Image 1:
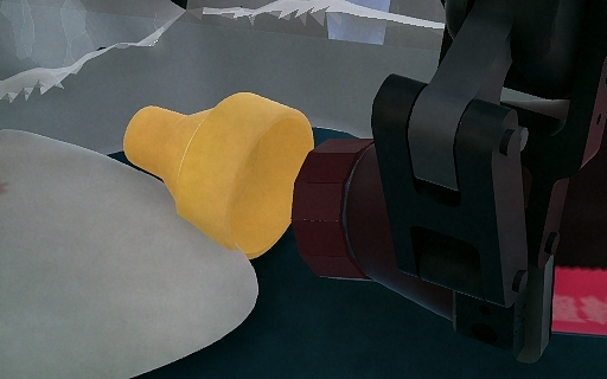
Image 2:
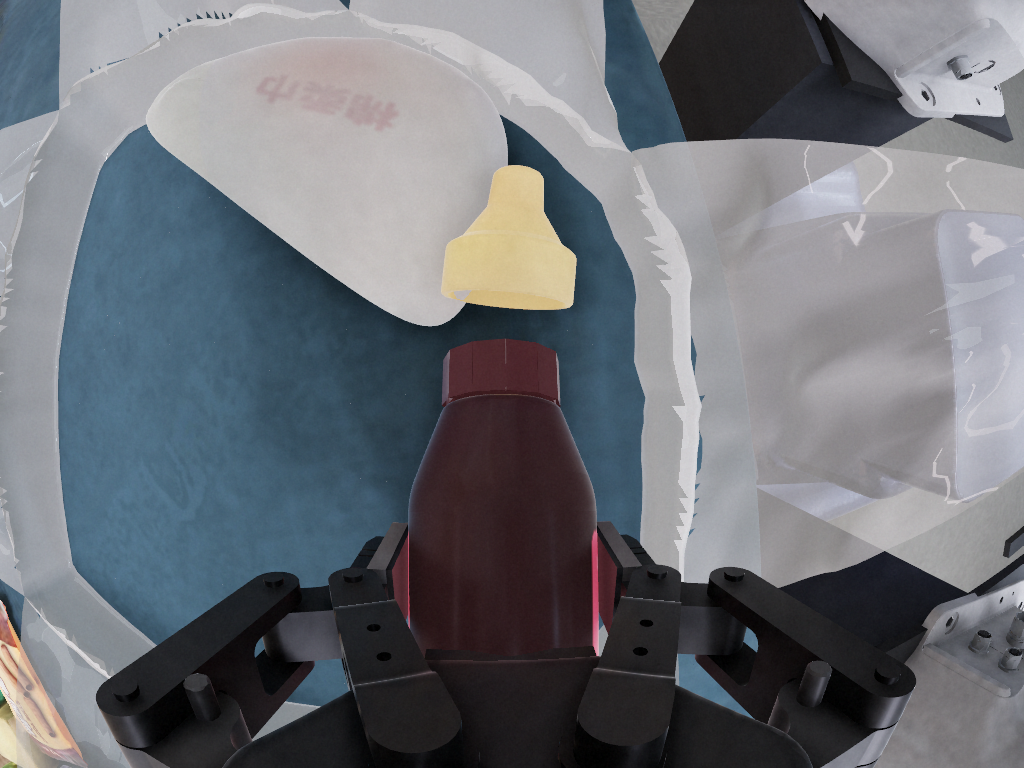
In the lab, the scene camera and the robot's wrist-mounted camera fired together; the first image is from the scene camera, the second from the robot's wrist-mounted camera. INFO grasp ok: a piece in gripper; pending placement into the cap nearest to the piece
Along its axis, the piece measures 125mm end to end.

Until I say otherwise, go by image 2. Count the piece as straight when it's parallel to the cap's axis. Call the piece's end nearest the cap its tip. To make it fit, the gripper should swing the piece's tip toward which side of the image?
Right
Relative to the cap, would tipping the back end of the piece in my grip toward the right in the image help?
No
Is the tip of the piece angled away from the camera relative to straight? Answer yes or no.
yes
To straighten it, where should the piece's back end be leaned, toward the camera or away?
It should be leaned away from the camera.
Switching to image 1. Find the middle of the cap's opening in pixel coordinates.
(271, 186)
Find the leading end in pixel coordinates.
(333, 209)
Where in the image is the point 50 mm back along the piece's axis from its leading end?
(498, 214)
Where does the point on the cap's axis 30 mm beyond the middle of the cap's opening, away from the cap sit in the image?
(366, 224)
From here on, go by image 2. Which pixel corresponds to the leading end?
(501, 360)
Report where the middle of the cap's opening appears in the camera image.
(506, 300)
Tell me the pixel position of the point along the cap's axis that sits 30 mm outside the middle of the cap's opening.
(498, 392)
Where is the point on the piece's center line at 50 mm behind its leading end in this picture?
(502, 518)
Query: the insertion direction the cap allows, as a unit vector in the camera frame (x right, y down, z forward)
[0.09, -0.99, -0.04]
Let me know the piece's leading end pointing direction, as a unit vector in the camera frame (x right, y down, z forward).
[-0.01, -0.96, 0.29]
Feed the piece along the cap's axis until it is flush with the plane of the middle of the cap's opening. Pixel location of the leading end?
(506, 300)
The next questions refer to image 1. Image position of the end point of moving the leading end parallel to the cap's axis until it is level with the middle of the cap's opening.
(271, 184)
